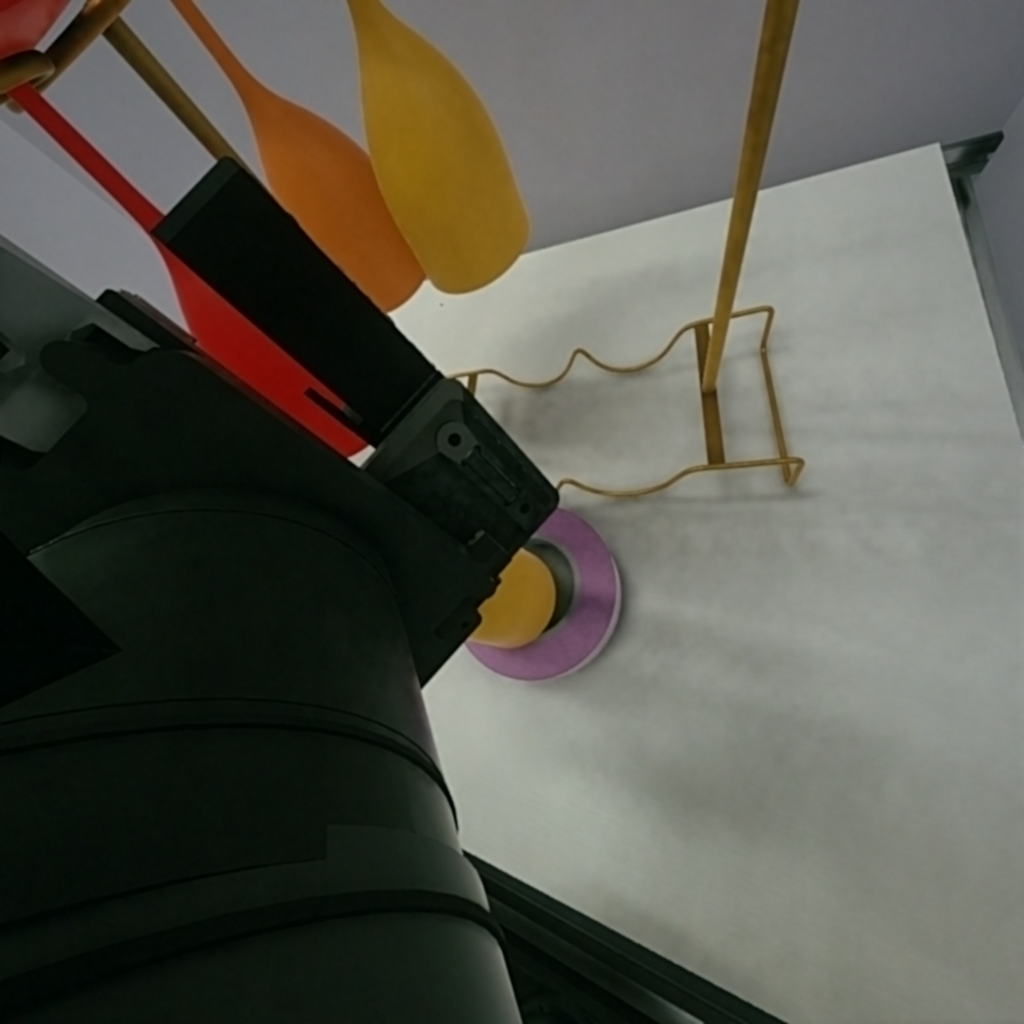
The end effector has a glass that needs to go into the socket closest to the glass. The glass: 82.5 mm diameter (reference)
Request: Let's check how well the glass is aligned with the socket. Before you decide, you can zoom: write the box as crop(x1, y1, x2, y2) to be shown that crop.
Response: crop(390, 490, 600, 700)
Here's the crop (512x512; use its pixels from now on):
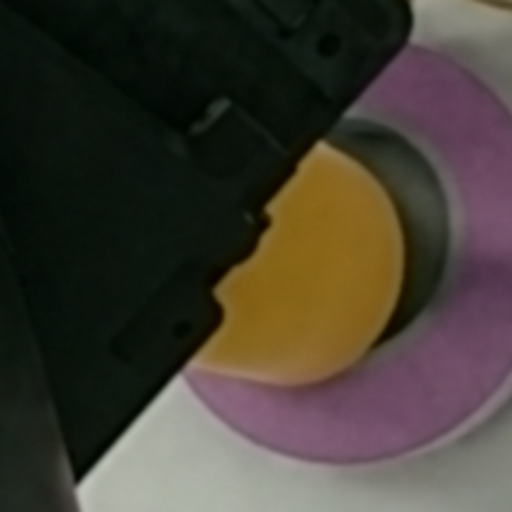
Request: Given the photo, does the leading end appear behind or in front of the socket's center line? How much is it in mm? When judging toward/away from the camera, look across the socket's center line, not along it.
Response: Behind, 9.6 mm
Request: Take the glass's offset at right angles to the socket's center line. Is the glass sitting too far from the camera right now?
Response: Yes
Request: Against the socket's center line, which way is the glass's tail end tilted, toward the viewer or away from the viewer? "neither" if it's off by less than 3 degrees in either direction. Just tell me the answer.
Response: neither
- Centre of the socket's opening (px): x=332, y=230
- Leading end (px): x=290, y=259
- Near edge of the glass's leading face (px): x=393, y=308
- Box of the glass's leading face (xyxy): [187, 146, 403, 384]
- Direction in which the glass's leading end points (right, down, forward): [0.38, 0.36, 0.85]
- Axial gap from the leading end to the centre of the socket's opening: 1.9 mm
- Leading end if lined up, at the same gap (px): x=330, y=229
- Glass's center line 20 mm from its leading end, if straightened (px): x=267, y=250
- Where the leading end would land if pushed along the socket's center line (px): x=292, y=260
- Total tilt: 0.9 degrees
